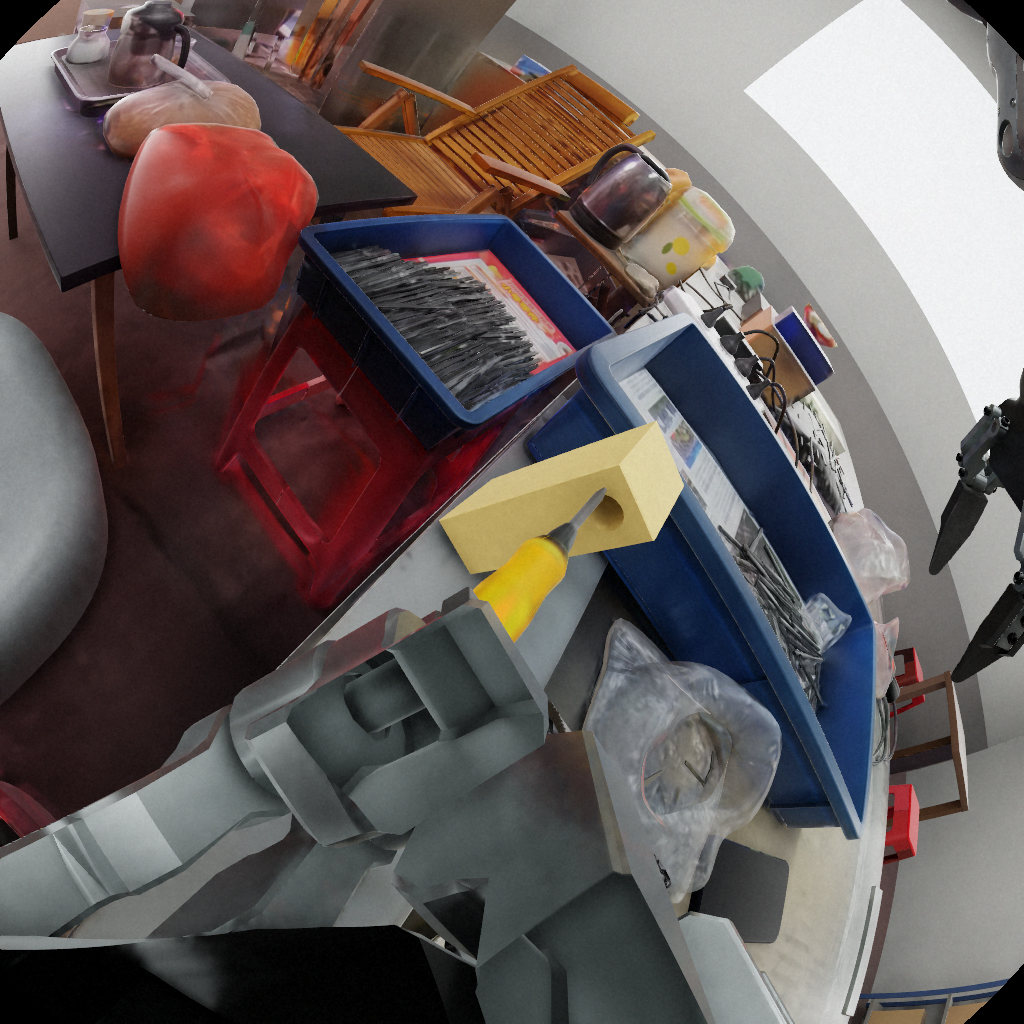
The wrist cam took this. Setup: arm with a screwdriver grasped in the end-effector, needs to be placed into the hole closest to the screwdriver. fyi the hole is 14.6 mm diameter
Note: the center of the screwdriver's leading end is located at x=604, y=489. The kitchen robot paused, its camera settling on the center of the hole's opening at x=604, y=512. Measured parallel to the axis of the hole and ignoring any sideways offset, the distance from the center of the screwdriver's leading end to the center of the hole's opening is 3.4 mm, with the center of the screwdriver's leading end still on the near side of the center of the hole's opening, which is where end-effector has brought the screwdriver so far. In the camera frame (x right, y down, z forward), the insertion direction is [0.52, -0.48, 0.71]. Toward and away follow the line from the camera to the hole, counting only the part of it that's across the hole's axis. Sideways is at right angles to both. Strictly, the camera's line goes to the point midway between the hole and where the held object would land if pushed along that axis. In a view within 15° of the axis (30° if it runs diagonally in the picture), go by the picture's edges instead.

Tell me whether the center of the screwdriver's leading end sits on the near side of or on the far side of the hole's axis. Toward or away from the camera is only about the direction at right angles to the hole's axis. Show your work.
Leading end at x=604, y=489, hole at x=604, y=512
Gap along the axis ≈ 3.4 mm
Pushed straight in, it lands at x=608, y=484
Its miss has a component of 24.3 px to the near side
Scale that way ≈ 2.36 px/mm
Offset = 24.3 / 2.36 = 10.3 mm
=> Near side
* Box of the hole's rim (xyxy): [585, 494, 623, 531]
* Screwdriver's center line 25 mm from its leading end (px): x=571, y=527
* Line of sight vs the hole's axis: 37 degrees
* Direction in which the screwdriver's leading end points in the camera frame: [0.53, -0.48, 0.70]
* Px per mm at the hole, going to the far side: 2.3
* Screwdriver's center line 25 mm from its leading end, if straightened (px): x=572, y=527
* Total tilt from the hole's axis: 1 degree
